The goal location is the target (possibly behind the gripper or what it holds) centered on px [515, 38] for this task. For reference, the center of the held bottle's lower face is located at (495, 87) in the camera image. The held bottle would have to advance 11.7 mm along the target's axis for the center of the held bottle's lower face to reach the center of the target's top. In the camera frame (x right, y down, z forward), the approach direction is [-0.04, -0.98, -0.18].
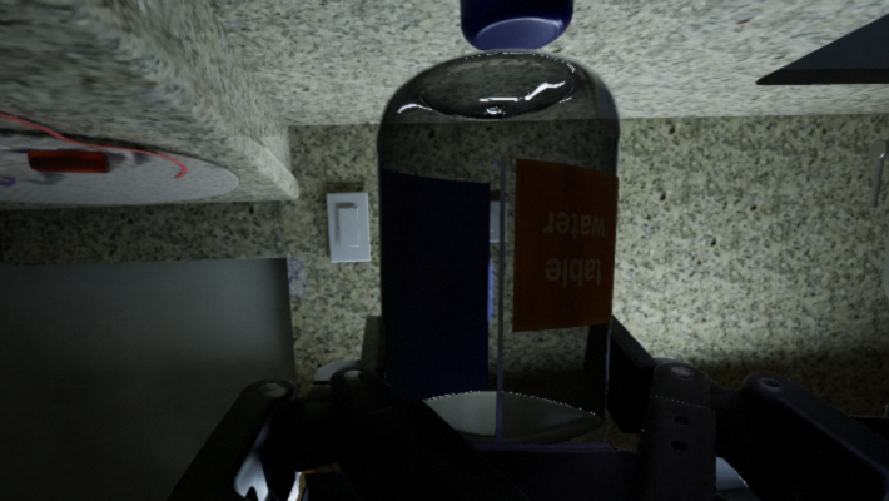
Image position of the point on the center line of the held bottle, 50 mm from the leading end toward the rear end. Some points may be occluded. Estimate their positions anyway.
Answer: (492, 264)
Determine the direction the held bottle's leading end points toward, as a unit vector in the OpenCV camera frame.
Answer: [-0.01, -0.99, -0.17]
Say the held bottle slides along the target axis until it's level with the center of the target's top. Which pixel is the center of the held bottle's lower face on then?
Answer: (495, 43)
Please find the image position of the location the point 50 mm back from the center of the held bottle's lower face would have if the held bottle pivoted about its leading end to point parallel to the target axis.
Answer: (496, 264)
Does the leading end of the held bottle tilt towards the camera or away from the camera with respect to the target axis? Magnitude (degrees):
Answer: away, 1°
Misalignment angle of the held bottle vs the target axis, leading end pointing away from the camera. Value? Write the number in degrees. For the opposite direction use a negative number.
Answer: 1
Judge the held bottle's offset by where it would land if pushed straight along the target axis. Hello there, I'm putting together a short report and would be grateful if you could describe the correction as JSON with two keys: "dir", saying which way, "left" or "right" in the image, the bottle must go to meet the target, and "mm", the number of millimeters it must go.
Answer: {"dir": "right", "mm": 5.7}
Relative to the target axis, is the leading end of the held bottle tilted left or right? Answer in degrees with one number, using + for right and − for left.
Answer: 1
